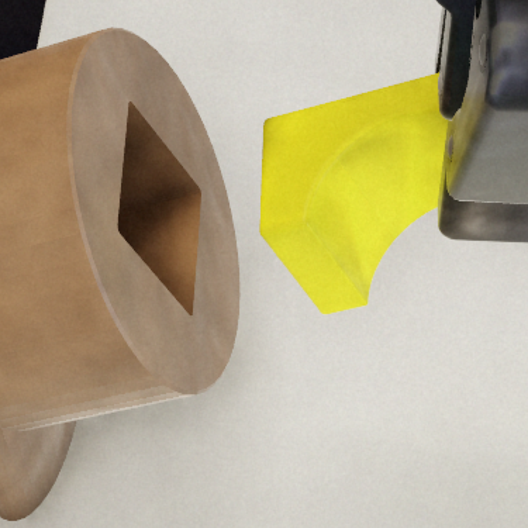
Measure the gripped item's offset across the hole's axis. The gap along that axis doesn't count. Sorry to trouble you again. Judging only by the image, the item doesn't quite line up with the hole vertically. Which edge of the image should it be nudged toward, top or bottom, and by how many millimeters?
Top, 8.0 mm
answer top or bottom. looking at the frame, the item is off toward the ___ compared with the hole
bottom
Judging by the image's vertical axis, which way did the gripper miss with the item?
Down
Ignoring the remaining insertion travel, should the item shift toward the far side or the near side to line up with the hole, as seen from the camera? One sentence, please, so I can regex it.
It should shift toward the near side.
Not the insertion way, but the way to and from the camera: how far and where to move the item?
8.5 mm closer to the camera
